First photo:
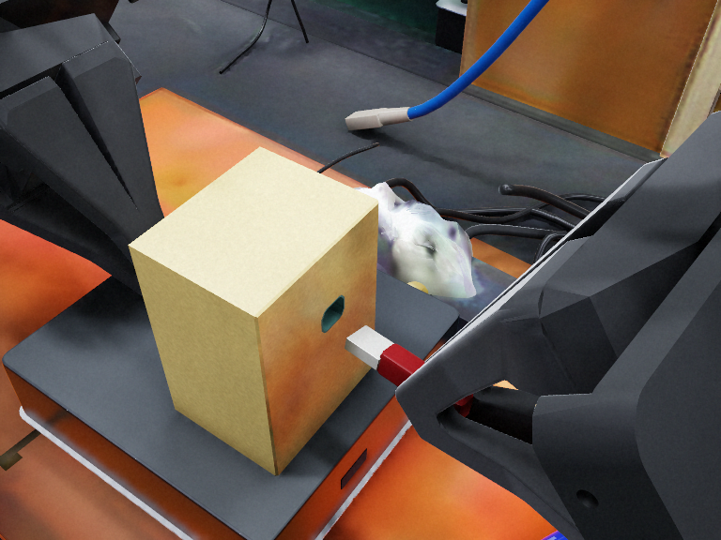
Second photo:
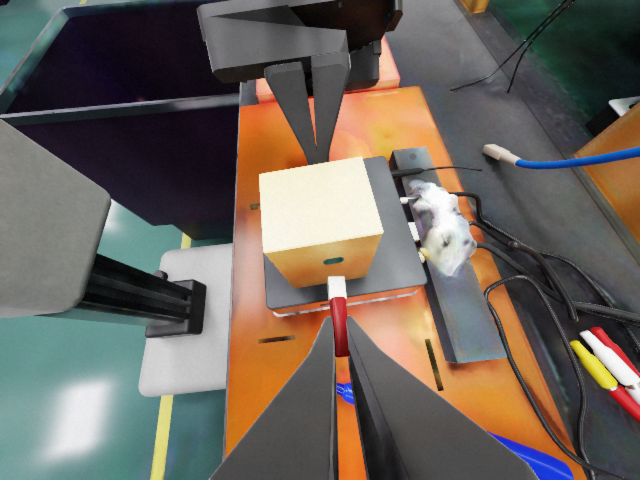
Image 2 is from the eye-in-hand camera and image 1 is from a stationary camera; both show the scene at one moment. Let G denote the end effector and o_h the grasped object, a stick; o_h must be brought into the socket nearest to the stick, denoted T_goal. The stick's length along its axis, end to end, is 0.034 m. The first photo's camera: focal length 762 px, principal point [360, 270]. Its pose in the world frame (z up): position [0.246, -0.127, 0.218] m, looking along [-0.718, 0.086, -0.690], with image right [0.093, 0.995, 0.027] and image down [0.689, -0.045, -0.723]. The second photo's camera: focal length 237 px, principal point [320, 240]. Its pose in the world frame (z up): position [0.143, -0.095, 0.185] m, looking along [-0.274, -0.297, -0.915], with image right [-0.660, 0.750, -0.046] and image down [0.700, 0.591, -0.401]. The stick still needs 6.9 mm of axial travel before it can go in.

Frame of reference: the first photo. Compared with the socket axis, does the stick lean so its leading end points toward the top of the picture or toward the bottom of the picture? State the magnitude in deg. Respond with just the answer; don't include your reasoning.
Up, 5°
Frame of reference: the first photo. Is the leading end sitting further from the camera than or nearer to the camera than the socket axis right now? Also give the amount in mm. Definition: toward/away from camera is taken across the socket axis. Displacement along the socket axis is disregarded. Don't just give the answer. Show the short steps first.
The first photo: leading end at [355, 336], socket at [333, 314]
The second photo: leading end at [335, 277], socket at [333, 261]
Let g be the gap along the axis, d the offset away from the first photo's camera, and s the offset downward in the first photo
s ≈ 2.4 mm
In the first photo it looks 7.5 mm out along the axis: 0.92 g + 0.4 d = 7.5
In the second photo it looks -0.4 mm across the axis (right is positive): 0.54 d - 0.84 s = -0.4
Solving: g = 6.9 mm, d = 3.0 mm
=> Further, 3.0 mm
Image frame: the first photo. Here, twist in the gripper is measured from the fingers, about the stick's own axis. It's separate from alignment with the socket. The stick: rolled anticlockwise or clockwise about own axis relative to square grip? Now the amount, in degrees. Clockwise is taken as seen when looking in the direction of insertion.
Clockwise, 11°
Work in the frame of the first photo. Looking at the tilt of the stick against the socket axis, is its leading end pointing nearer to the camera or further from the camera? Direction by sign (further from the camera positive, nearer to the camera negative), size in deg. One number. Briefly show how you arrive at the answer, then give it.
Leading end at [355, 336]
30 mm back along its center line: [452, 401]
If it were straight, that would be at [459, 393]
The difference has a component of 1.4 px nearer to the camera
At about 0.96 px/mm, that's 1.4 / 0.96 = 1.5 mm
Its tail end leans asin(1.5 / 30) = 3° that way, so its leading end points further from the camera
=> 3
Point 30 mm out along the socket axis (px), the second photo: [345, 327]
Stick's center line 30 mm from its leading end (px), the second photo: [341, 346]
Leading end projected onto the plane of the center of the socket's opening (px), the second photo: [333, 263]
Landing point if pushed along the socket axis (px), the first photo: [332, 324]
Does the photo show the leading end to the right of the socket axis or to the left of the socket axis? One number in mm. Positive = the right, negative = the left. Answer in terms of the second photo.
-0.4
